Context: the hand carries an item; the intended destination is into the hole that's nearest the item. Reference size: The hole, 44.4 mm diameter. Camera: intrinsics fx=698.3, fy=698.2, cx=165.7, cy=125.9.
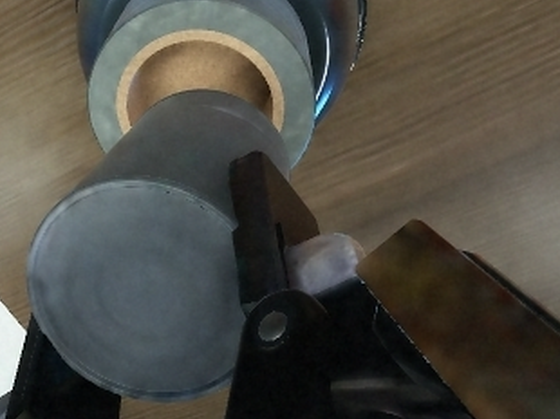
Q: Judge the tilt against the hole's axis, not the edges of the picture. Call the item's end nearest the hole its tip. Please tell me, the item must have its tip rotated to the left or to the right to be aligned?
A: To the left.
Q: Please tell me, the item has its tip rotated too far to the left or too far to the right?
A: Too far to the right.
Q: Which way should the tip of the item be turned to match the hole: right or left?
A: Left
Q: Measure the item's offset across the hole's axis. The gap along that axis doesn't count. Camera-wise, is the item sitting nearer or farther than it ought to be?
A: nearer
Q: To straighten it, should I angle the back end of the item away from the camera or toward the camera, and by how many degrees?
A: Away from the camera, 9 degrees
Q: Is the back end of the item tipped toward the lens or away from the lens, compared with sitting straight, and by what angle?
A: Toward the lens, 9°
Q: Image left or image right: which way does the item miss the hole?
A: Image right
